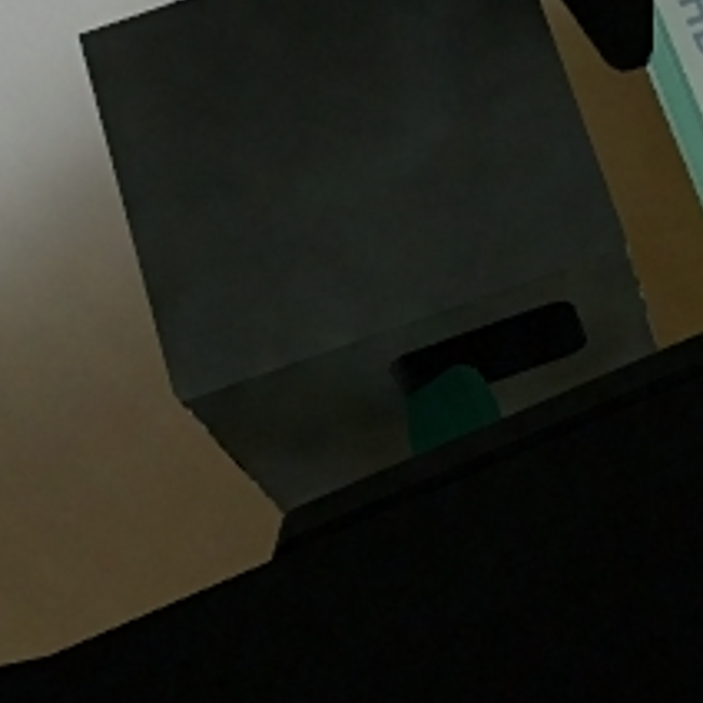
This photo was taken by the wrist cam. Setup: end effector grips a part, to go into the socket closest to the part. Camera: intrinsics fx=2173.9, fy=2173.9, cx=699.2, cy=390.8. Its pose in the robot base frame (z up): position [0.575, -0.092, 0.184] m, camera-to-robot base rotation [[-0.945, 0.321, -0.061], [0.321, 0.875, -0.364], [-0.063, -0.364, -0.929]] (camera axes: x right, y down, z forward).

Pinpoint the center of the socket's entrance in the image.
[489, 354]
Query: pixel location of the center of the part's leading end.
[441, 383]
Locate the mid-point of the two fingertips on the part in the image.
[545, 641]
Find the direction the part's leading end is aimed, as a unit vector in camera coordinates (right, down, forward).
[-0.32, -0.87, 0.38]
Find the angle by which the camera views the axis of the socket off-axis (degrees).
66
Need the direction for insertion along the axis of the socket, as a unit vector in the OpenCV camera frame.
[-0.32, -0.87, 0.36]
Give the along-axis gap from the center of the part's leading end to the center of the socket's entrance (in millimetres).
0.3
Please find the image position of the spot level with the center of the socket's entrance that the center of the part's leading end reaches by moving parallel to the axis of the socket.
[439, 379]
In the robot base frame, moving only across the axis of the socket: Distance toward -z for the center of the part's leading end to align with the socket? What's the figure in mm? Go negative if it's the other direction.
-1.3
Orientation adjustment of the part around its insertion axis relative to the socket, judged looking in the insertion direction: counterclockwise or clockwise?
clockwise
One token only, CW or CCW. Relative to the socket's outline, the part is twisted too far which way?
CCW
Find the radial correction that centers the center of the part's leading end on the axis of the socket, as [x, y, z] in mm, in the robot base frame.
[-3.8, 0.0, 1.3]
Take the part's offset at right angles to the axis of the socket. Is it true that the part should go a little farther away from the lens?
No
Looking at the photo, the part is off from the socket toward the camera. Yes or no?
No
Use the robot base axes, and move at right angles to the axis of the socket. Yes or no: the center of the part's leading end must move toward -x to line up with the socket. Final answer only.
yes
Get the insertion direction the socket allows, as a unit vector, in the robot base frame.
[0.00, -1.00, 0.00]
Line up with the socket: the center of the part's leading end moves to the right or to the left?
right
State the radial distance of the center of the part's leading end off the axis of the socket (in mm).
4.0
